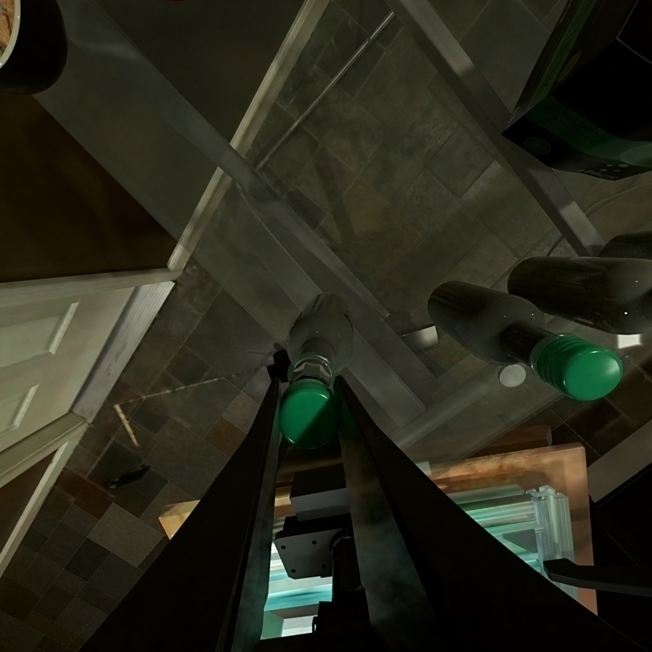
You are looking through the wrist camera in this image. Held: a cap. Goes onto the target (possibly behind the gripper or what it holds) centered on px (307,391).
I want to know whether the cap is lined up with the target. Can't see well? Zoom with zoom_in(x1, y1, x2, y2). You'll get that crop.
zoom_in(260, 340, 360, 440)
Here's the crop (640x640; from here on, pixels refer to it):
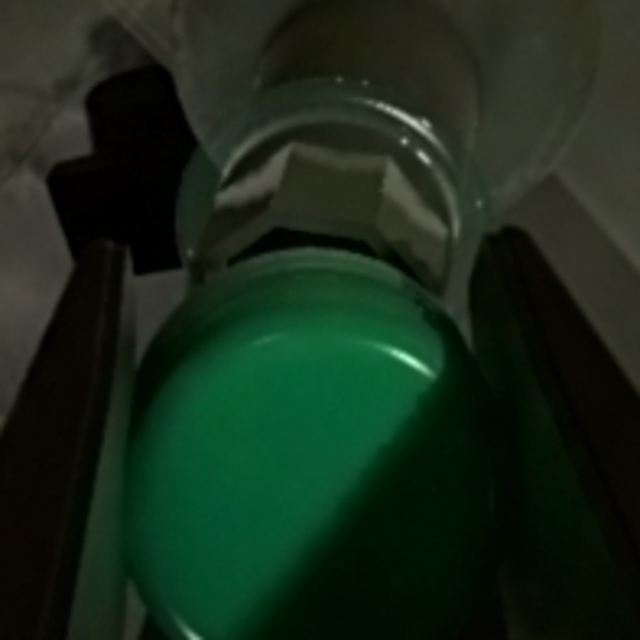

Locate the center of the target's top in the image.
[306, 329]

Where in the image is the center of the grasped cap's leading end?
[306, 426]

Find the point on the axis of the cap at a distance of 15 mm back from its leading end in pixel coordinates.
[318, 502]

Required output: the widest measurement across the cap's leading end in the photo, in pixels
364 px

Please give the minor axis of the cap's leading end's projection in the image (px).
349 px

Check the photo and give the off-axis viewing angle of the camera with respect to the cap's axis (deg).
18°

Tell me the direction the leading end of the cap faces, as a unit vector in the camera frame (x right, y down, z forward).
[-0.11, -0.03, 0.99]

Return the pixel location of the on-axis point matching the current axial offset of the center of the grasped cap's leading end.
[293, 381]

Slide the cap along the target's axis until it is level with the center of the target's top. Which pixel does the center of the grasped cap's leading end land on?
[319, 372]

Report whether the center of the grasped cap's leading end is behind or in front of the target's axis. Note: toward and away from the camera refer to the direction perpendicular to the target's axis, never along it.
behind

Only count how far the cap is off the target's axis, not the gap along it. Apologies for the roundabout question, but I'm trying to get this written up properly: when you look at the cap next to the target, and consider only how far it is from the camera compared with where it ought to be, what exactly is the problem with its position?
It's too far from the camera

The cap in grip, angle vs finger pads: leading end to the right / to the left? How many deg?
0°

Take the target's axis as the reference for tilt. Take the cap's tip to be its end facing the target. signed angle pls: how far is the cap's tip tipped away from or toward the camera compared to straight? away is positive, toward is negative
+16°

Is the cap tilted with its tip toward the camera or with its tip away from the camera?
It's tilted 16° with its tip away from the camera.

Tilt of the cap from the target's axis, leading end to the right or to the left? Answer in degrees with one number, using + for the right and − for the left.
-7

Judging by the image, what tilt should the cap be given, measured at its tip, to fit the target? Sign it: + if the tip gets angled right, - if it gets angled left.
7°
